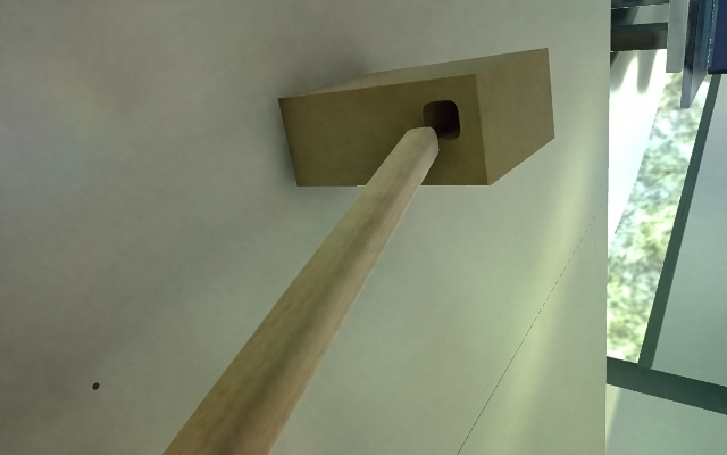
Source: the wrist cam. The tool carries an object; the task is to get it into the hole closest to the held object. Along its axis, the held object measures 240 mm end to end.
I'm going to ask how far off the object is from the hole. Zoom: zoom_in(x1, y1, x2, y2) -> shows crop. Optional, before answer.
zoom_in(300, 50, 490, 240)
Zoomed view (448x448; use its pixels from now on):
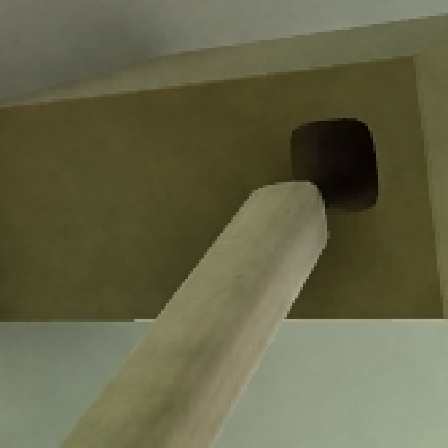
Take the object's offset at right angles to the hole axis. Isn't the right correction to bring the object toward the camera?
Yes
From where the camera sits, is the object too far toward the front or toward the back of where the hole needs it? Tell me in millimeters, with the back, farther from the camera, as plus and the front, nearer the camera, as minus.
+5.0 mm
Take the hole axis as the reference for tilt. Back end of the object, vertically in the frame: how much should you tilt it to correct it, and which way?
10°, up
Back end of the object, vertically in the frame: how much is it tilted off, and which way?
10°, down
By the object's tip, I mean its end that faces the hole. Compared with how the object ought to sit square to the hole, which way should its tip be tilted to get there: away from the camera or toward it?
Toward it
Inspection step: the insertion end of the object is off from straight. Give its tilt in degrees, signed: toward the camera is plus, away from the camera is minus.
-14°
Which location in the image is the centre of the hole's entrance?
(333, 167)
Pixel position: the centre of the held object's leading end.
(290, 217)
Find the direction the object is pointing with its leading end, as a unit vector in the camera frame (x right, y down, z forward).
[0.29, -0.43, 0.86]
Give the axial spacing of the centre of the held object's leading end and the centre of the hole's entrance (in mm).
3.6 mm
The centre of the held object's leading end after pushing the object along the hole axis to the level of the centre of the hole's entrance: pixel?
(306, 209)
